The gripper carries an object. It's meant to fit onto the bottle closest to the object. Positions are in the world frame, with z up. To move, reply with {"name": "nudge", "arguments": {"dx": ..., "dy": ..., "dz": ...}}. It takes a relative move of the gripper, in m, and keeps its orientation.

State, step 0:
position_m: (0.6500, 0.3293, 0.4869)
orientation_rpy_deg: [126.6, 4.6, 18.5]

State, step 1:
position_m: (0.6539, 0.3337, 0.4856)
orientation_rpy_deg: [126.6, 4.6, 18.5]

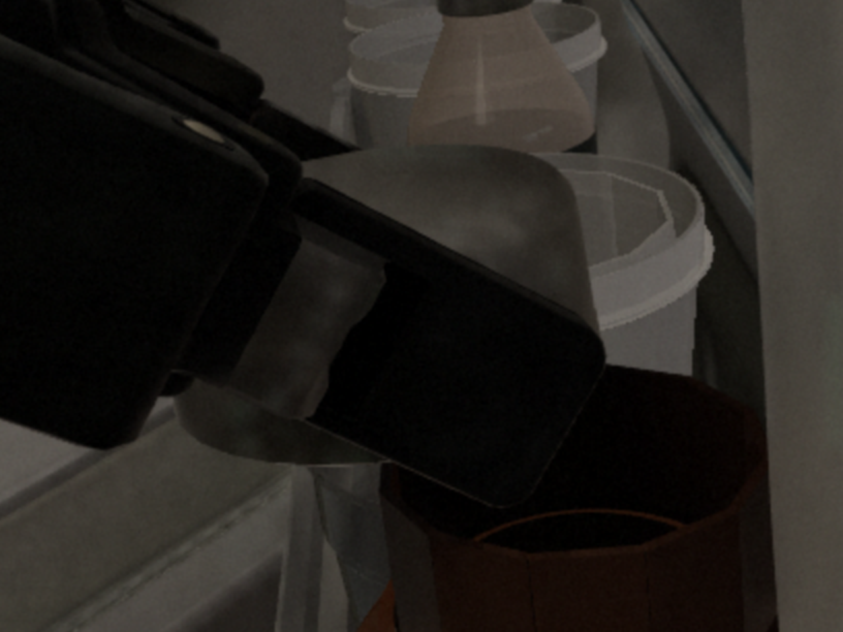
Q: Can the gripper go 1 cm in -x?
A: {"name": "nudge", "arguments": {"dx": -0.0100, "dy": 0.0000, "dz": 0.0000}}
